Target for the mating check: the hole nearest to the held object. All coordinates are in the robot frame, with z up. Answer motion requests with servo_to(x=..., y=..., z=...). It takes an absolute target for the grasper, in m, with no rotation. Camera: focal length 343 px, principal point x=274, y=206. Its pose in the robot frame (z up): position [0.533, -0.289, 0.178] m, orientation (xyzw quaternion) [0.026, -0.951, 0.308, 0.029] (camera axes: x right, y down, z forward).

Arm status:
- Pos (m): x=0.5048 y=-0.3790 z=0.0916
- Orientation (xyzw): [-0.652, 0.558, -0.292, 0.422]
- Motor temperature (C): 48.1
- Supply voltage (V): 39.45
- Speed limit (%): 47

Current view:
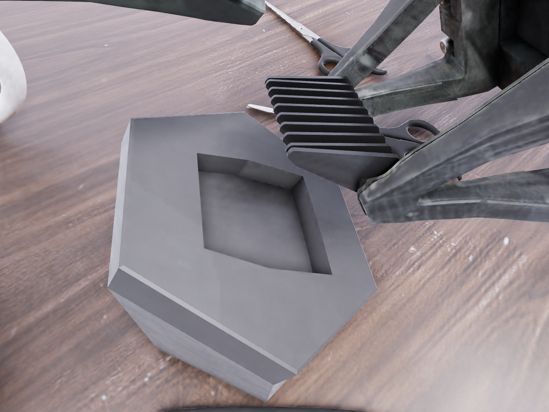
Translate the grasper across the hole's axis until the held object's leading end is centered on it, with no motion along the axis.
servo_to(x=0.5083, y=-0.3764, z=0.0938)
